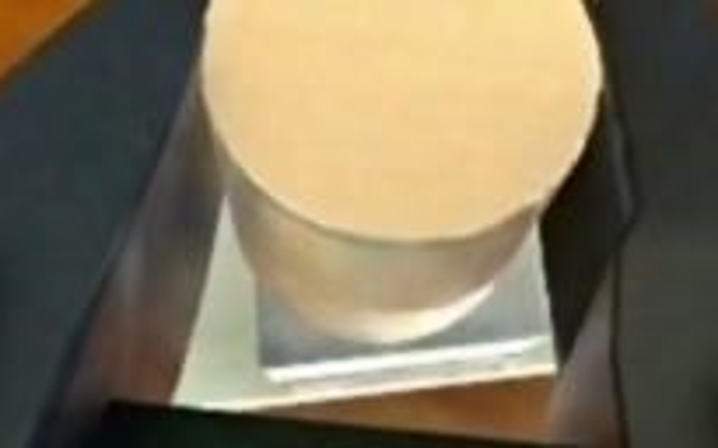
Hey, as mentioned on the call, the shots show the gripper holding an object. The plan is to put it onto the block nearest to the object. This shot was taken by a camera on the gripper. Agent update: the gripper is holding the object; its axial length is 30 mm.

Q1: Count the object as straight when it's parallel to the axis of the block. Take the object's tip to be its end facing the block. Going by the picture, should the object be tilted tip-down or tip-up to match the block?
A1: tip-up
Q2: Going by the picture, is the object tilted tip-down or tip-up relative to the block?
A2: tip-down
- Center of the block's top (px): (392, 210)
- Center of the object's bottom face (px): (376, 192)
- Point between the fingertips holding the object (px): (396, 33)
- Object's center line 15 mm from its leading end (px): (387, 129)
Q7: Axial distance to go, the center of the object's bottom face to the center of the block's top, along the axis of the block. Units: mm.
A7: Hard to tell when looking along the axis: probably 5 to 16 mm. A look from the side would settle it.
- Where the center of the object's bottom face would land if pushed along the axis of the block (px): (373, 210)
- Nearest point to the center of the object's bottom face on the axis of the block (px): (396, 192)
